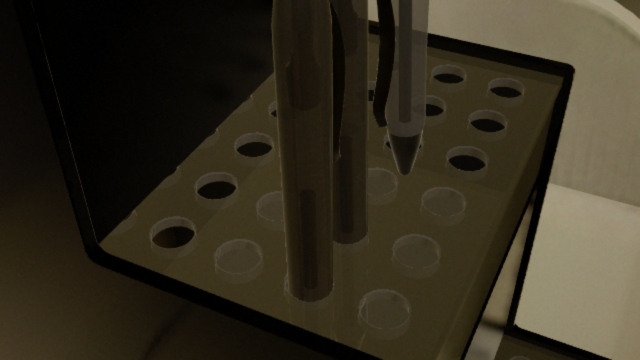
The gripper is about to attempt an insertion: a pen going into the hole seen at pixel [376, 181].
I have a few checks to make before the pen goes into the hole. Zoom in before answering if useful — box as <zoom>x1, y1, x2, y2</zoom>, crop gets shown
<zoom>330, 90, 480, 240</zoom>
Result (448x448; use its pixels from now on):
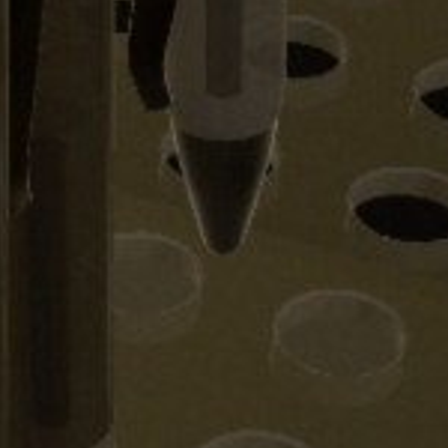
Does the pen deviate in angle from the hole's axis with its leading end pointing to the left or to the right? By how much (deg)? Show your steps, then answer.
Leading end at (223, 248)
20 mm back along its center line: (224, 61)
If it were straight, that would be at (235, 65)
The difference has a component of 11.3 px to the left
At about 11.67 px/mm, that's 11.3 / 11.67 = 1.0 mm
Its upper end leans asin(1.0 / 20) = 3° that way, so its leading end points to the right
=> right, 3°
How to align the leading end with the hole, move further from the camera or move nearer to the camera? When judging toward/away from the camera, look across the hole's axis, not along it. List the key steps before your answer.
Leading end at (223, 248), hole at (139, 273)
Gap along the axis ≈ 0.9 mm
Pushed straight in, it lands at (222, 255)
Its miss has a component of 21.8 px further from the camera
Scale that way ≈ 6.83 px/mm
Offset = 21.8 / 6.83 = 3.2 mm
=> nearer
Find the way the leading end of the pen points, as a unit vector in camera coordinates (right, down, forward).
[0.06, 0.80, 0.60]
